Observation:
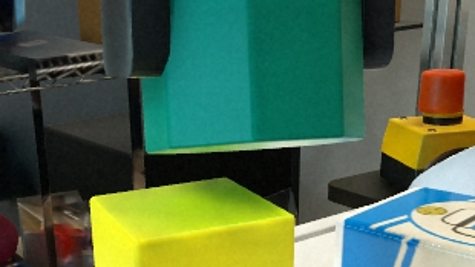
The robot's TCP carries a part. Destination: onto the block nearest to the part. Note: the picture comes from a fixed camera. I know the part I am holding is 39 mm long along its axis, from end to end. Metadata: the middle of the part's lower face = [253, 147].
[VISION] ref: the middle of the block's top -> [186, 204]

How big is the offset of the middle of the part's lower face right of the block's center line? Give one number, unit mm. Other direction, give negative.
12.6
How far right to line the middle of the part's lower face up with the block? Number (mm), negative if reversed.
-12.6
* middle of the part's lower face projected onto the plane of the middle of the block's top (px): [253, 192]
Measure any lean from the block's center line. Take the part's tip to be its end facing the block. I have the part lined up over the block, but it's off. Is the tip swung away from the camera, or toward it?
Toward the camera.
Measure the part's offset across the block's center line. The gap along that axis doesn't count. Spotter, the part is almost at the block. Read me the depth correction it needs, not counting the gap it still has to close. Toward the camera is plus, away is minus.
+6.5 mm
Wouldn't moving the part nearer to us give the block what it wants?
Yes
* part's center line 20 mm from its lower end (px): [249, 36]
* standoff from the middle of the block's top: 8.8 mm
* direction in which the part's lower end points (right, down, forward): [0.06, 0.99, 0.12]
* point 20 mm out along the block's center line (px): [182, 94]
